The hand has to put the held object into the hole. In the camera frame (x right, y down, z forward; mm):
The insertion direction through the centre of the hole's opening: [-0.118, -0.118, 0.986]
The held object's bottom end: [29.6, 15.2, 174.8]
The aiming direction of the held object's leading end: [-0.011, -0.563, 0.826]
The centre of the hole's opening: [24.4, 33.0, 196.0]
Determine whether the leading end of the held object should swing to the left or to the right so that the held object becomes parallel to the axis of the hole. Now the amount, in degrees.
Left, 5 deg
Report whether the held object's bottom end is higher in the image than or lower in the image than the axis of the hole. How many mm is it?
Higher, 20.2 mm
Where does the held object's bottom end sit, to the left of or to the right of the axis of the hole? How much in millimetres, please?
Right, 3.0 mm
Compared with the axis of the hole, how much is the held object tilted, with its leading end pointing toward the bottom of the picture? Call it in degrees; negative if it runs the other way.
-27
